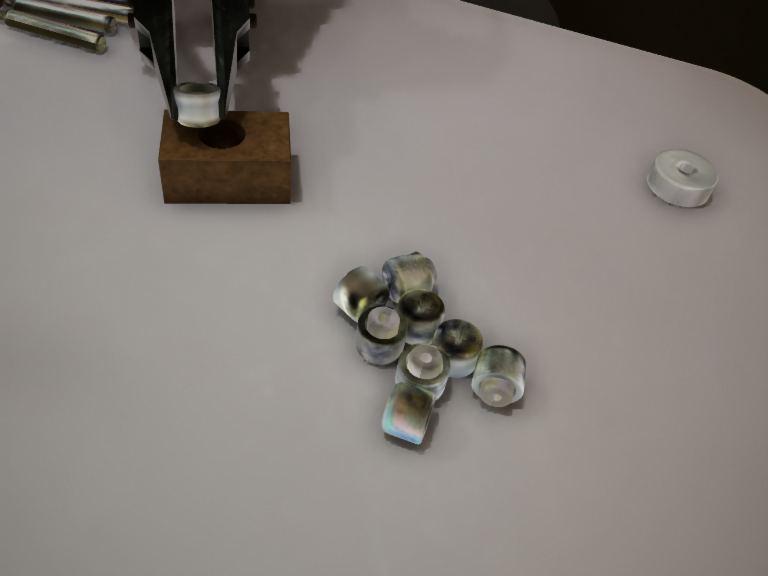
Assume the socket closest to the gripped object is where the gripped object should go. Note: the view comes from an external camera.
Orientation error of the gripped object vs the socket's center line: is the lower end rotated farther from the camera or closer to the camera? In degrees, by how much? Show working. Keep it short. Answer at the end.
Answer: If it were straight, the gripped object would be seen about 53° from end-on
It's seen about 72° from end-on
Its tail end leans 72 - 53 = 19° farther from the camera, so its lower end points closer to the camera
So: 19° closer
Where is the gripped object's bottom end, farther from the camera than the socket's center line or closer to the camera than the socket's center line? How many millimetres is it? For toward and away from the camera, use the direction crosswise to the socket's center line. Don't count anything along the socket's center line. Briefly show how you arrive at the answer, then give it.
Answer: Lower end at [199, 122], socket at [221, 133]
Gap along the axis ≈ 6.2 mm
Pushed straight in, it lands at [200, 137]
Its miss has a component of 3.1 px closer to the camera
Scale that way ≈ 1.85 px/mm
Offset = 3.1 / 1.85 = 1.7 mm
So: 1.7 mm closer
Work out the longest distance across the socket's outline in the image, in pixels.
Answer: 48
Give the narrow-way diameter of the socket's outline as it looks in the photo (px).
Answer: 29
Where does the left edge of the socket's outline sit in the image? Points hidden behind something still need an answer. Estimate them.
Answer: [197, 134]
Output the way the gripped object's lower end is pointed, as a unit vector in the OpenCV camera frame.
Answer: [-0.05, 0.86, 0.50]
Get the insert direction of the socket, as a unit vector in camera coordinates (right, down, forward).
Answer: [-0.11, 0.65, 0.75]
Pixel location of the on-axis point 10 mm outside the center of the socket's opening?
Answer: [220, 109]
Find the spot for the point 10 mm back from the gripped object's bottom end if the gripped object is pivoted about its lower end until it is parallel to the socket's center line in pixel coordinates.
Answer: [197, 97]
